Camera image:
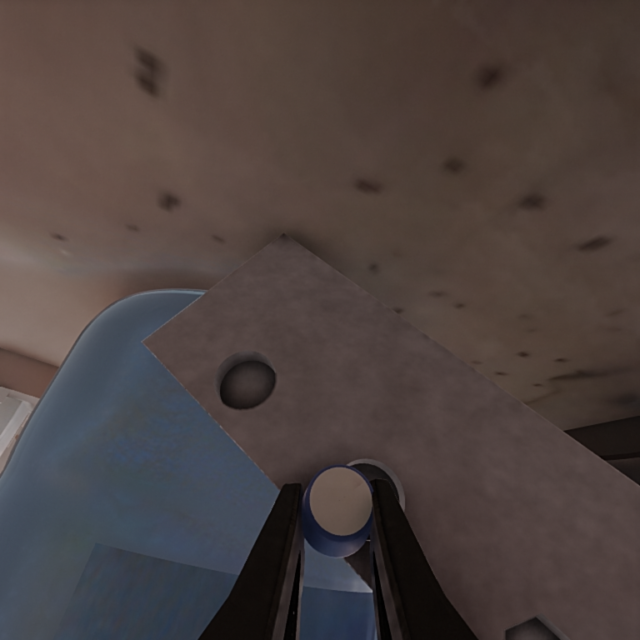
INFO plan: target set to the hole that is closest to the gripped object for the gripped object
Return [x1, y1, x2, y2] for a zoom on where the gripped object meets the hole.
[220, 420, 440, 640]
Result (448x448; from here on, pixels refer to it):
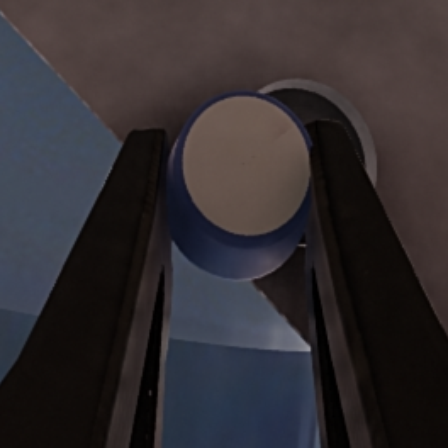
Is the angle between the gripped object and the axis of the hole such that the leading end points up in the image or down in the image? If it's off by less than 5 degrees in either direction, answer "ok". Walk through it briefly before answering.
Leading end at (234, 193)
10 mm back along its center line: (242, 173)
If it were straight, that would be at (237, 189)
The difference has a component of 16.2 px up in the image
At about 9.24 px/mm, that's 16.2 / 9.24 = 1.8 mm
Its rear end leans asin(1.8 / 10) = 10° that way, so its leading end points down in the image
=> down
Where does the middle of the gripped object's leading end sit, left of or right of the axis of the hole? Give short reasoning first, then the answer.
Leading end at (234, 193), hole at (301, 158)
Gap along the axis ≈ 16.6 mm
Pushed straight in, it lands at (231, 197)
Its miss has a component of 71.2 px left
Scale that way ≈ 6.46 px/mm
Offset = 71.2 / 6.46 = 11.0 mm
=> left
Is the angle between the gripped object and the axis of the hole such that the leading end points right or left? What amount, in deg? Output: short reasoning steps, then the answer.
Leading end at (234, 193)
10 mm back along its center line: (242, 173)
If it were straight, that would be at (237, 189)
The difference has a component of 5.0 px right
At about 8.18 px/mm, that's 5.0 / 8.18 = 0.6 mm
Its rear end leans asin(0.6 / 10) = 3° that way, so its leading end points left
=> left, 3 degrees
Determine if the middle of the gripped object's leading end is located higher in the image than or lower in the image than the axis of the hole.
lower
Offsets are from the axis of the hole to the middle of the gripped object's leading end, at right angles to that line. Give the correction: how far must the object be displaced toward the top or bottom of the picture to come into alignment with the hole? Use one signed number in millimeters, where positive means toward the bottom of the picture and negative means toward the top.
-5.4 mm
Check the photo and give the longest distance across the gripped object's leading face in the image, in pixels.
166 px
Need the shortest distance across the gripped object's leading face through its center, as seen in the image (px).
147 px
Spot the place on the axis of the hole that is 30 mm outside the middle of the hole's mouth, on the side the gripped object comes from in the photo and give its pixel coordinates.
(328, 138)
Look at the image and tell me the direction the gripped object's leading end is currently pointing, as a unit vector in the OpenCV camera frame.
[-0.05, 0.65, 0.76]
